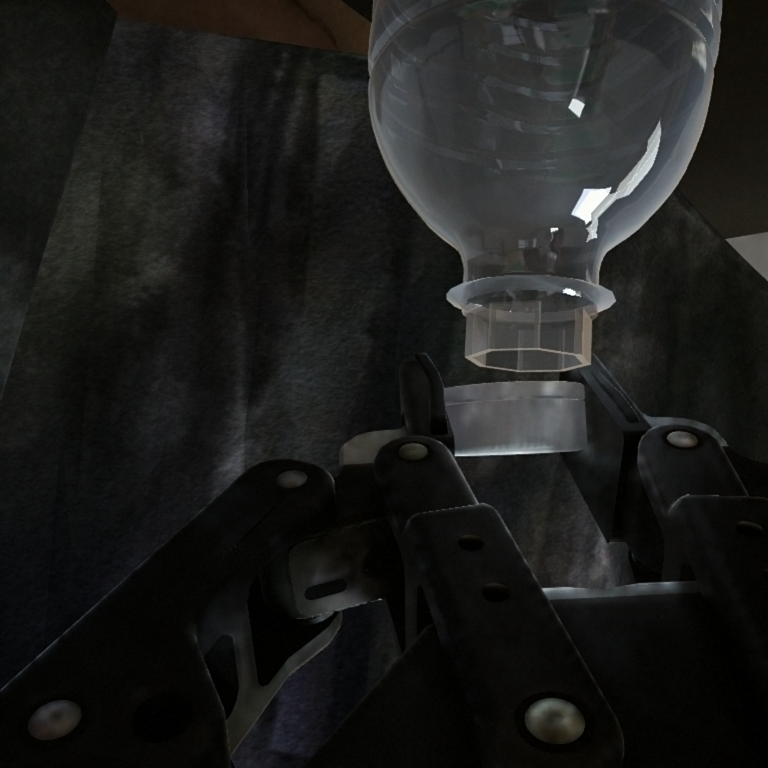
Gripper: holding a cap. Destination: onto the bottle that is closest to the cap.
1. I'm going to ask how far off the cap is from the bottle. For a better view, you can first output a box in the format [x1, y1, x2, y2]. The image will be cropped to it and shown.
[390, 250, 650, 510]
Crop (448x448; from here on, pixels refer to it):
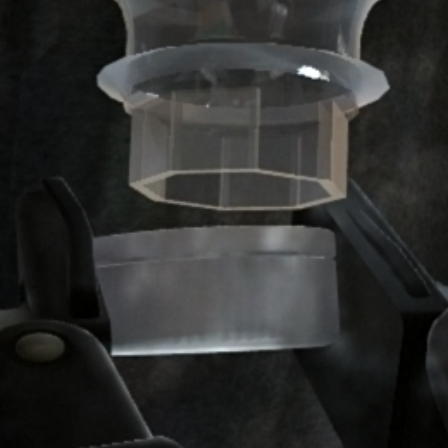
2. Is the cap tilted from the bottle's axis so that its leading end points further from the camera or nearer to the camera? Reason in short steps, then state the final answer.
Leading end at (201, 239)
10 mm back along its center line: (206, 330)
If it were straight, that would be at (197, 330)
The difference has a component of 0.7 px further from the camera
At about 0.96 px/mm, that's 0.7 / 0.96 = 0.7 mm
Its tail end leans asin(0.7 / 10) = 4° that way, so its leading end points nearer to the camera
Answer: Nearer
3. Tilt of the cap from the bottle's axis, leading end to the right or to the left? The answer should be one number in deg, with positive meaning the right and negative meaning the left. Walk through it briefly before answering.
Leading end at (201, 239)
10 mm back along its center line: (206, 330)
If it were straight, that would be at (197, 330)
The difference has a component of 8.2 px to the right
At about 9.25 px/mm, that's 8.2 / 9.25 = 0.9 mm
Its tail end leans asin(0.9 / 10) = 5° that way, so its leading end points to the left
Answer: -5
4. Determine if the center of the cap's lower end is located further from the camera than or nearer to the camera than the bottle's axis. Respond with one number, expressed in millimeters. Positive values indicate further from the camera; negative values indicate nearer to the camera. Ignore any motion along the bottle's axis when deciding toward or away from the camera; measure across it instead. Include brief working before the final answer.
Leading end at (201, 239), bottle at (237, 191)
Gap along the axis ≈ 4.9 mm
Pushed straight on, it lands at (202, 195)
Its miss has a component of 5.6 px further from the camera
Scale that way ≈ 1.8 px/mm
Offset = 5.6 / 1.8 = 3.1 mm
Answer: 3.1
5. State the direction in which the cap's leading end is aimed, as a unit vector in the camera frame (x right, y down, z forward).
[-0.04, -0.99, 0.10]
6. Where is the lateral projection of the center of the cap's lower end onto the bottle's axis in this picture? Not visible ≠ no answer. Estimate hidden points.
(236, 236)
